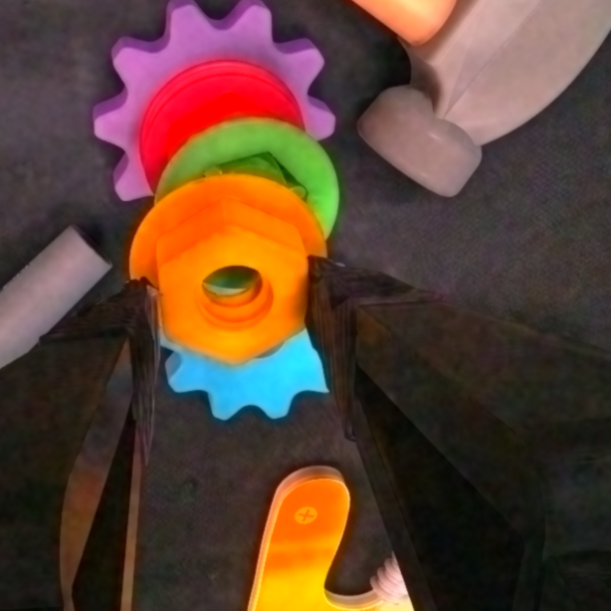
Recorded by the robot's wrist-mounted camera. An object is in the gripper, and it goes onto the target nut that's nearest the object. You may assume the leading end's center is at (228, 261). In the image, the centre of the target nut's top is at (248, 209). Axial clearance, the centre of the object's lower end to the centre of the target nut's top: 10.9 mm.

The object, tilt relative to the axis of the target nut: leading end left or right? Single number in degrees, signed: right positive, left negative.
4
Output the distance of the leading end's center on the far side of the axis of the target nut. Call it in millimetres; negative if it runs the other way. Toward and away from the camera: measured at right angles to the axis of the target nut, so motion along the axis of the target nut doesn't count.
3
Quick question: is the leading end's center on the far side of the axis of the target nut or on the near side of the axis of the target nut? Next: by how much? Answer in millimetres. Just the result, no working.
3 mm to the far side
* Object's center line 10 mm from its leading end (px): (233, 291)
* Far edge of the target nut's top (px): (275, 284)
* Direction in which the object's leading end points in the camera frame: [-0.04, -0.52, 0.86]
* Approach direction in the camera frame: [-0.12, -0.49, 0.86]
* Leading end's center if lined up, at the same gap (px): (259, 236)
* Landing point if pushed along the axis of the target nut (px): (218, 233)
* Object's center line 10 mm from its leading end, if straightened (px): (237, 290)
